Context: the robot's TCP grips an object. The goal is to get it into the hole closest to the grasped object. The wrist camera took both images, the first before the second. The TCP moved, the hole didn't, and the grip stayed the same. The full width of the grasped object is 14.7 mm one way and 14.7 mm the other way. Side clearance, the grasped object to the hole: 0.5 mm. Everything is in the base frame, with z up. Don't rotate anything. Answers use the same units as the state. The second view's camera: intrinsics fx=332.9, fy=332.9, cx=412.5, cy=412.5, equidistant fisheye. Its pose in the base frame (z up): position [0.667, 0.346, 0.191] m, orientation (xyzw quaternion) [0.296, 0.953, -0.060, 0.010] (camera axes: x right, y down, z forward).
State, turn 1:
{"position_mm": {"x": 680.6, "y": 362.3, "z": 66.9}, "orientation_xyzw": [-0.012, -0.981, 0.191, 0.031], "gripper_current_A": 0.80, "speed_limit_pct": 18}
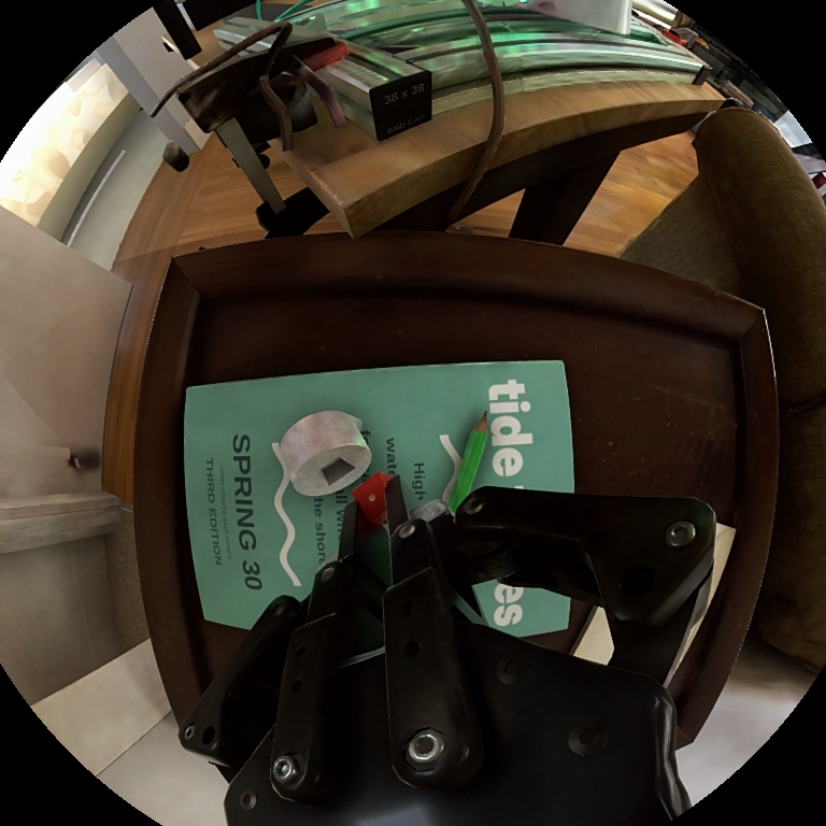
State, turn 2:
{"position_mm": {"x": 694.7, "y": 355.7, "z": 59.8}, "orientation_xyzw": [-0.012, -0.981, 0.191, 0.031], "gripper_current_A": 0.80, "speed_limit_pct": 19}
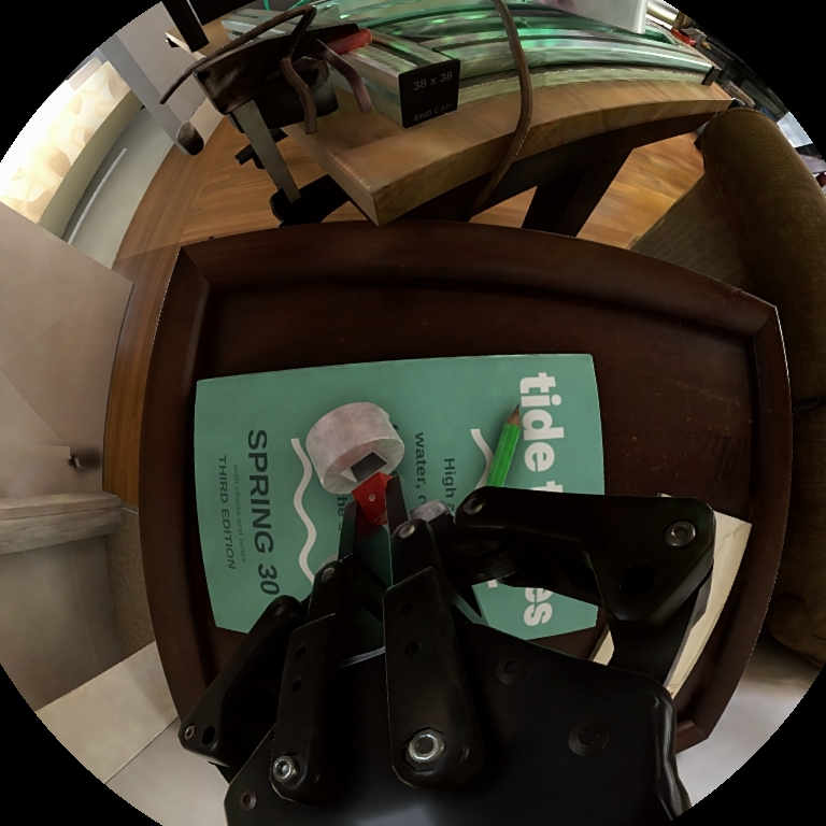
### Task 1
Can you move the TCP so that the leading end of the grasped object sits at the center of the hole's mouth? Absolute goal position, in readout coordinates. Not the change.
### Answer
{"x": 694.5, "y": 348.3, "z": 58.8}
